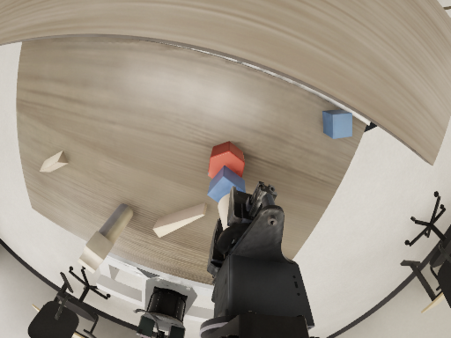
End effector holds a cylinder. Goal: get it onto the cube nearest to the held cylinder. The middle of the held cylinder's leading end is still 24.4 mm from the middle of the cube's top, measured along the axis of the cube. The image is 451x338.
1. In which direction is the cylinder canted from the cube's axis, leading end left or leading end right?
left
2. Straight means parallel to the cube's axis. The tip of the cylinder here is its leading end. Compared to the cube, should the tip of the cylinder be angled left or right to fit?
Right.
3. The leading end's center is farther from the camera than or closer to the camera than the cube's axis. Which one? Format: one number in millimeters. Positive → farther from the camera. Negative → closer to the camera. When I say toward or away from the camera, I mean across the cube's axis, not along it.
-3.7
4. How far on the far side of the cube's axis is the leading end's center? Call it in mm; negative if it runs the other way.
-3.7
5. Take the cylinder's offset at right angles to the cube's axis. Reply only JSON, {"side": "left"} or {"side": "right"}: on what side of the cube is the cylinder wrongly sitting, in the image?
{"side": "right"}
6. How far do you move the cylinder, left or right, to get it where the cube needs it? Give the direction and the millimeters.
7.3 mm left
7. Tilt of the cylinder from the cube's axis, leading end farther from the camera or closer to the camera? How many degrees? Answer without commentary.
closer, 5.0°
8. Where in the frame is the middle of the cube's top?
(226, 194)
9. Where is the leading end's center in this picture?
(234, 205)
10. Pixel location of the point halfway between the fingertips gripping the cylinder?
(236, 209)
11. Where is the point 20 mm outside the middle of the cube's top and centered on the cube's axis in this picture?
(225, 205)
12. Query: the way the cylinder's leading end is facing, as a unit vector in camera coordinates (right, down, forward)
[-0.19, -0.48, 0.86]
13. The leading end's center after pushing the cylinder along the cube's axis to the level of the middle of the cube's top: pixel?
(233, 191)
